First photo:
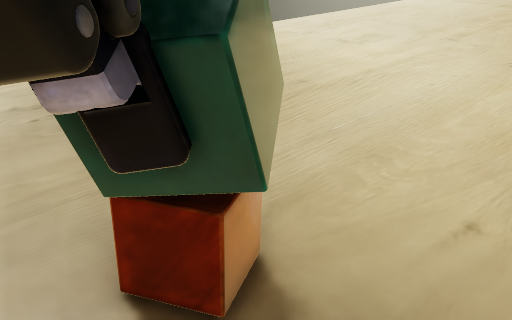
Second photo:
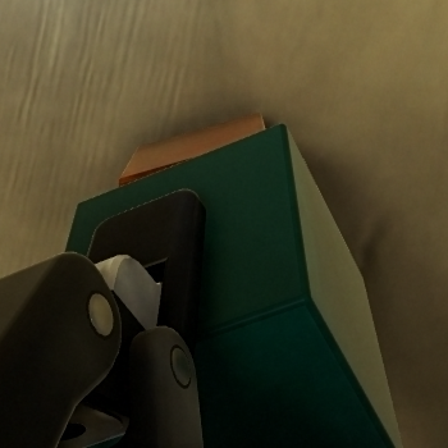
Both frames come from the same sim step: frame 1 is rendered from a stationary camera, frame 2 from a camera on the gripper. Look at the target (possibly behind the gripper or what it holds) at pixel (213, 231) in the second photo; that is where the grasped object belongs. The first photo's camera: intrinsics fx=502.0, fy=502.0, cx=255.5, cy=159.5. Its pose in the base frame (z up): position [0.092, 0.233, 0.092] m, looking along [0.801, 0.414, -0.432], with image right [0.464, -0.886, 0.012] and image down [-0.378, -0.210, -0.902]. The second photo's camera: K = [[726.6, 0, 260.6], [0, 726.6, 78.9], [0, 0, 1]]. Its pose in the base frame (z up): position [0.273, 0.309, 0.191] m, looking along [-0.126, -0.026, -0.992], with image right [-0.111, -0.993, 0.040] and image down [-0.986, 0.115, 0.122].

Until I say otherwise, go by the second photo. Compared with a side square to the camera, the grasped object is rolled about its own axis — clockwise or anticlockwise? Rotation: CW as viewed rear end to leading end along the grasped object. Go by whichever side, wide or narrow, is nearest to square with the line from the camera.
Anticlockwise
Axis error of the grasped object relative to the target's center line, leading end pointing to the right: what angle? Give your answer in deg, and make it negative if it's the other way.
-1
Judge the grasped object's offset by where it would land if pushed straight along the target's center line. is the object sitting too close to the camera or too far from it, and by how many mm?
too close to the camera, 2.3 mm
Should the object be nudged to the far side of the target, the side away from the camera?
Yes
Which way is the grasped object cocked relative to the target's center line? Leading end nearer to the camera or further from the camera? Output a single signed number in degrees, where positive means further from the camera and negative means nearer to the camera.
-22
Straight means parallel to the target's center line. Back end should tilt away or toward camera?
toward
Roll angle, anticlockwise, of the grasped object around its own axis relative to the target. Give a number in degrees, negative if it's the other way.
9
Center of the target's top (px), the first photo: [190, 174]
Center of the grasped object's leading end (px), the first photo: [200, 137]
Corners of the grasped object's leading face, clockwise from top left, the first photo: [149, 95], [284, 84], [268, 193], [102, 199]
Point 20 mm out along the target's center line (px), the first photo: [187, 118]
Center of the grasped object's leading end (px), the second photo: [226, 241]
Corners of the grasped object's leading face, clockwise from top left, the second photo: [75, 202], [284, 119], [364, 278], [177, 343]
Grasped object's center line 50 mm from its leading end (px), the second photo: [226, 439]
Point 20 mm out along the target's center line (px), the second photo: [211, 261]
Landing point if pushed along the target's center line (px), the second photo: [226, 223]
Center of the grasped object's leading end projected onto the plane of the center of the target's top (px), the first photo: [201, 174]
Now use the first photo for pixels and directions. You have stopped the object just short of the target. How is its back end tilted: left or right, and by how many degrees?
Left, 14°
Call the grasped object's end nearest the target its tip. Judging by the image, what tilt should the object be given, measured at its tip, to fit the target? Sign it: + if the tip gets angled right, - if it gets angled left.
-14°
